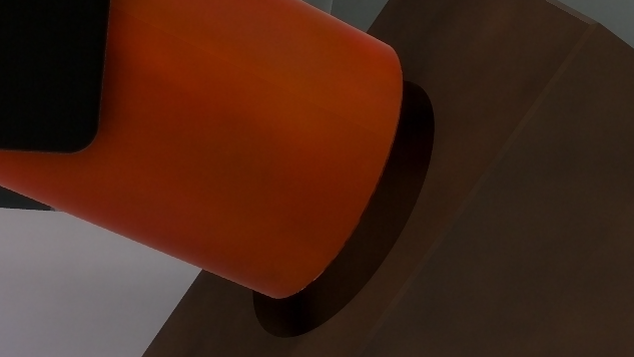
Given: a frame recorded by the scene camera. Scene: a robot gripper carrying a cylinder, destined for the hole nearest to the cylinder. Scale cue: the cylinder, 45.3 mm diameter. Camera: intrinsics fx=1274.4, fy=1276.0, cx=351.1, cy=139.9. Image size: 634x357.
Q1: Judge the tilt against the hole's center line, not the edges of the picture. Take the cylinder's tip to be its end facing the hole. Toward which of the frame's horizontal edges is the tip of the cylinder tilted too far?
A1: Toward the top edge

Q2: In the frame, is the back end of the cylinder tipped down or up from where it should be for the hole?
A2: down

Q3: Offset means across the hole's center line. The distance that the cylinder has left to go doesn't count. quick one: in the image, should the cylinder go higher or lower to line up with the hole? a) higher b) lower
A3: b

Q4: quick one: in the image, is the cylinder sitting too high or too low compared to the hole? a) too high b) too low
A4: a

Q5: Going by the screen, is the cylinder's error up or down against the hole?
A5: The error is up on the screen.

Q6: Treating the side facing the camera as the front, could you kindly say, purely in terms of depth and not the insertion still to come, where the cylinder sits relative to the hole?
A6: Behind it

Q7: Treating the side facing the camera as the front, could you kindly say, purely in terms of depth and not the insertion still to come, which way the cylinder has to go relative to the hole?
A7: Toward the front

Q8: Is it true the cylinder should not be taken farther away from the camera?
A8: Yes

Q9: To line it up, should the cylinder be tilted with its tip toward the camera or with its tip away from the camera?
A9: Tilt it 3° with its tip away from the camera.

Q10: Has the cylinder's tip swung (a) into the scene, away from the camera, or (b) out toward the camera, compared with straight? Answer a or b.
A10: b

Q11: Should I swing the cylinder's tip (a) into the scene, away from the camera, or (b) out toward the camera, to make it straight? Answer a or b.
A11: a
